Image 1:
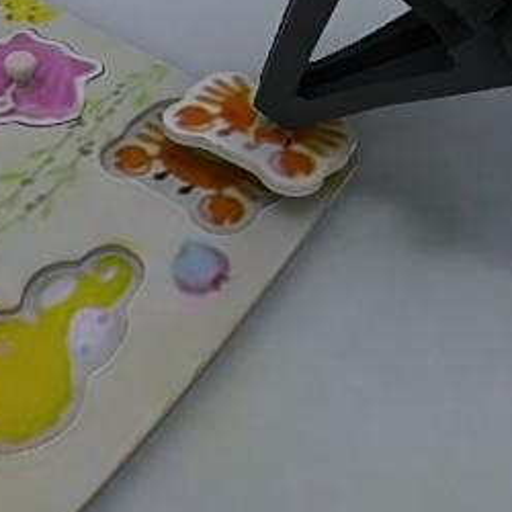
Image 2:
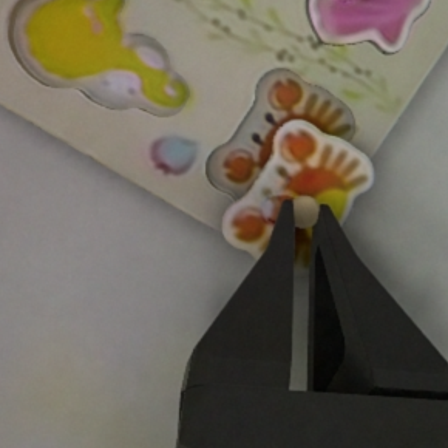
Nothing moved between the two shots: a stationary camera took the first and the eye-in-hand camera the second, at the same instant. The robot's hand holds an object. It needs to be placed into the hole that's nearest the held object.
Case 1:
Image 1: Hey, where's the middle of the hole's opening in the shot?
(197, 160)

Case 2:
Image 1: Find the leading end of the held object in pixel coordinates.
(260, 132)

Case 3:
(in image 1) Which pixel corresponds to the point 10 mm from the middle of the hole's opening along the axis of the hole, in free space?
(198, 138)

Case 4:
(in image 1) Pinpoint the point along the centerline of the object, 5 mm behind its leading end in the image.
(261, 120)

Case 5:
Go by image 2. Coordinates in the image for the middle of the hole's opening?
(280, 147)

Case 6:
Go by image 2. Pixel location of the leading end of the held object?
(298, 198)

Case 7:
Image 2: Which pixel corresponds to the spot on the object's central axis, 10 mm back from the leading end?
(300, 205)

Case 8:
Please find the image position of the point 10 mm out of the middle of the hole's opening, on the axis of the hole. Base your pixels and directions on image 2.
(279, 150)

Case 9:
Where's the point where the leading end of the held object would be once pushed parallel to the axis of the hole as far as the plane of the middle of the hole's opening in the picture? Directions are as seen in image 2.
(297, 194)

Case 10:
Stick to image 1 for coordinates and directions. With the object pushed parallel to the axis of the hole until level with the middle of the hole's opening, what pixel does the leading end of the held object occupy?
(258, 148)

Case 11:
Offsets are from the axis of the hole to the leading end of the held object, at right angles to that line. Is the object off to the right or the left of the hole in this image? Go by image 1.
The right

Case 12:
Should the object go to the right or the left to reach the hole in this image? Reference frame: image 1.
The left

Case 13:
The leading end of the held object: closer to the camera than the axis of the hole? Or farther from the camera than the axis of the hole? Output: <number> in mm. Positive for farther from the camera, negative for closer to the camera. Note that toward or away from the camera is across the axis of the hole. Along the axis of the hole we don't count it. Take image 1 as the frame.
7.6

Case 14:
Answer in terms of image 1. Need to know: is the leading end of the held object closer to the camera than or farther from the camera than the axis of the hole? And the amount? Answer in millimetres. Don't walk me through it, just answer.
7.6 mm farther

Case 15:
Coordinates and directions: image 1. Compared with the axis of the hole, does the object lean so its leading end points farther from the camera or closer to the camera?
Closer

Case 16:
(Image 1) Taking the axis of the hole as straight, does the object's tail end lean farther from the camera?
Yes
